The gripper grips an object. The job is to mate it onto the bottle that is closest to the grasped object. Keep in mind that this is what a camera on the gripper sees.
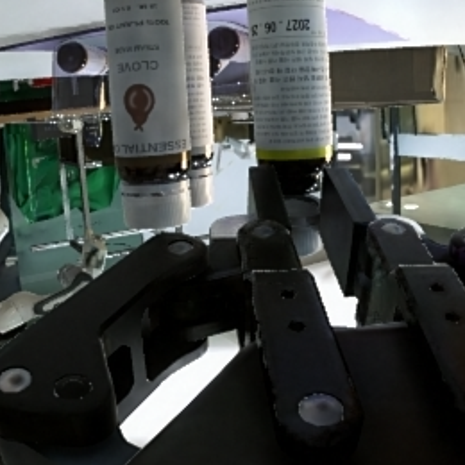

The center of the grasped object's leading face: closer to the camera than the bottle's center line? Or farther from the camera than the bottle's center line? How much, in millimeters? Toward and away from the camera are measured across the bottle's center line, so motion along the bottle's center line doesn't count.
Unclear from this view: probably between 7.0 mm closer and 7.0 mm farther. A closer look or another angle would help.

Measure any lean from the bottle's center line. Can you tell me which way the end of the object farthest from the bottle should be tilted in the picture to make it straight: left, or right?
Right

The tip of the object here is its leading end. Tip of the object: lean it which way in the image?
Left

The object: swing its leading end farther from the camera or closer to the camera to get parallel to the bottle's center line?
Farther
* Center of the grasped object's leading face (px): (292, 203)
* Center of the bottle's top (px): (295, 190)
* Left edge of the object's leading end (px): (258, 201)
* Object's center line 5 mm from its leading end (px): (291, 218)
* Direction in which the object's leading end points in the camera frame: [0.01, -0.93, -0.38]
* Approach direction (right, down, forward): [-0.06, -0.98, -0.19]
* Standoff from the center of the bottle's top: 3.8 mm
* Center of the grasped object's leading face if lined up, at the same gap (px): (296, 202)
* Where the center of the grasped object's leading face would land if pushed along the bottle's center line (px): (292, 191)
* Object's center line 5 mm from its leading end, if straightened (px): (293, 218)
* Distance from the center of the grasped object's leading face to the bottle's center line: 1.5 mm
